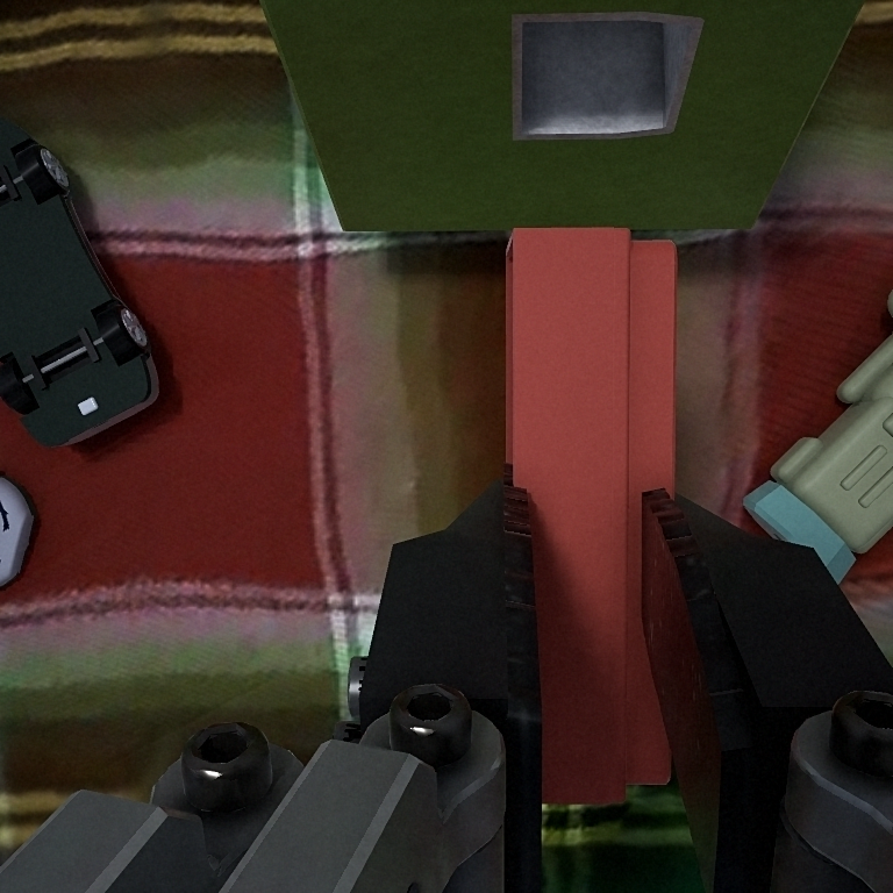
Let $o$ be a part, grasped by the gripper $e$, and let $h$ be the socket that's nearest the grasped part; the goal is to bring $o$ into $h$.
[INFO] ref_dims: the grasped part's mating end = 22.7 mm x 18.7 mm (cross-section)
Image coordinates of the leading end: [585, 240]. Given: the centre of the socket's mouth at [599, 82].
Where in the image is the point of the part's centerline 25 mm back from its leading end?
[583, 442]
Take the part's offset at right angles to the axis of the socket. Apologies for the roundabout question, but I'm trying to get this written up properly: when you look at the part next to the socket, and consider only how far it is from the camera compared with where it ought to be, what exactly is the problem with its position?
It's too close to the camera
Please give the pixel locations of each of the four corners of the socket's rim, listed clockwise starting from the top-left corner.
[522, 22], [694, 19], [664, 132], [521, 134]
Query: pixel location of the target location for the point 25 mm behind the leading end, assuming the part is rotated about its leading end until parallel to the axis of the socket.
[586, 435]
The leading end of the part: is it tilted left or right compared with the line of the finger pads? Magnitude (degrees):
0°
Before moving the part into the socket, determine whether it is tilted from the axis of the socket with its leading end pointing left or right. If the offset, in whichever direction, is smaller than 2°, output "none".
none
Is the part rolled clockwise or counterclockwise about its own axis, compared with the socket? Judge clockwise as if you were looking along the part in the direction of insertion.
clockwise
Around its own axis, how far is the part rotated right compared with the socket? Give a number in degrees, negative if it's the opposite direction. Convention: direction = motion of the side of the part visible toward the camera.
3
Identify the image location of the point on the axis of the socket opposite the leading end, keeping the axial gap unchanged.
[601, 245]
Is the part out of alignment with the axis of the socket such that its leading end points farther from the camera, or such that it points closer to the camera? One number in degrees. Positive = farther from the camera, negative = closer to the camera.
-19
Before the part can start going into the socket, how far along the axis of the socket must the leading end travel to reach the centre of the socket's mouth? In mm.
23.2 mm
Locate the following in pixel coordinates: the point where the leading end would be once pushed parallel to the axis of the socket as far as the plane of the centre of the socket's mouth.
[583, 75]
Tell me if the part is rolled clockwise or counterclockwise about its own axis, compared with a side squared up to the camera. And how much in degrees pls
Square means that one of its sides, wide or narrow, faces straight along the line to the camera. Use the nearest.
7° clockwise
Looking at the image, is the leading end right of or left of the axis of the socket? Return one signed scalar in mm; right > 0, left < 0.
-2.0
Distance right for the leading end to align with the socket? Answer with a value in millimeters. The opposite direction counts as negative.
2.0
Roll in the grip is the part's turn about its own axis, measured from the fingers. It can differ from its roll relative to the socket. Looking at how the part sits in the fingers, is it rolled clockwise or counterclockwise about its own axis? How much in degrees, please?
2° clockwise
